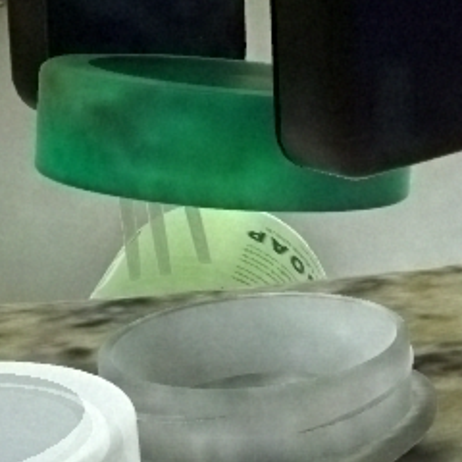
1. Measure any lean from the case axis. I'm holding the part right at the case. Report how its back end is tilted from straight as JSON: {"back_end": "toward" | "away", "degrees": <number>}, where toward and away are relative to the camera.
{"back_end": "away", "degrees": 5}
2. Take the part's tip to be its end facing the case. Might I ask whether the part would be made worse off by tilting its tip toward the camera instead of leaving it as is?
Yes
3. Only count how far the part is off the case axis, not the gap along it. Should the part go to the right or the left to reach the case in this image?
The right
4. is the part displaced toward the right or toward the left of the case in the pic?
toward the left
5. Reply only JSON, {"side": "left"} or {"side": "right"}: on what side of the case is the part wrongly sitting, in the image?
{"side": "left"}
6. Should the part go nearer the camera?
No
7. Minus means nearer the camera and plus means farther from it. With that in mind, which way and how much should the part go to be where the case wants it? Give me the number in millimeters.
+2.0 mm
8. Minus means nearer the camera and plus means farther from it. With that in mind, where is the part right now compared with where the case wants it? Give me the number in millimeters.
-2.0 mm
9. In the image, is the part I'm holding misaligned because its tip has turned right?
No
